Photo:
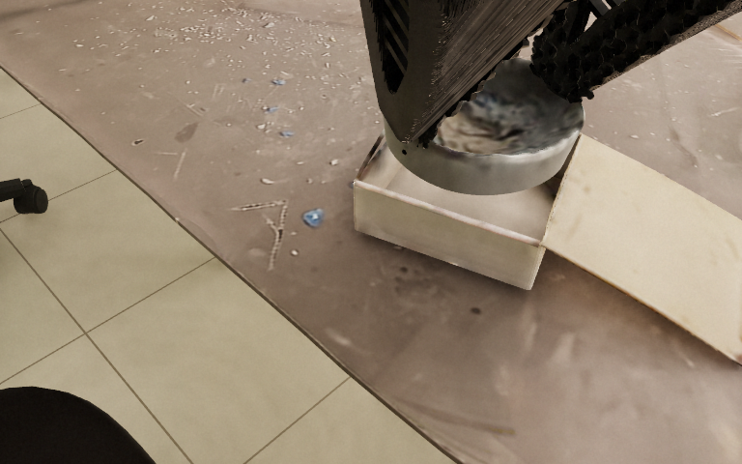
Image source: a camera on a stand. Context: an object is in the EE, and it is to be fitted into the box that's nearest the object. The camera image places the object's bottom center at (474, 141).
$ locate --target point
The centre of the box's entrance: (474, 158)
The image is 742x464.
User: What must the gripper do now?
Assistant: Move the object 0.9 mm right and 3.7 mm away from the camera. Then push it straight in.
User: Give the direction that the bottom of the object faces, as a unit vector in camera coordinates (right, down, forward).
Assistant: [-0.03, 0.71, 0.70]
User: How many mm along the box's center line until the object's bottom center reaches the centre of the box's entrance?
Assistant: 8.3 mm
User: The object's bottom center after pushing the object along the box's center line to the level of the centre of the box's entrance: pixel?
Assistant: (470, 165)
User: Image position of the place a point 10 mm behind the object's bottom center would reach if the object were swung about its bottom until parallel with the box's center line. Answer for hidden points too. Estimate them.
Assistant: (479, 110)
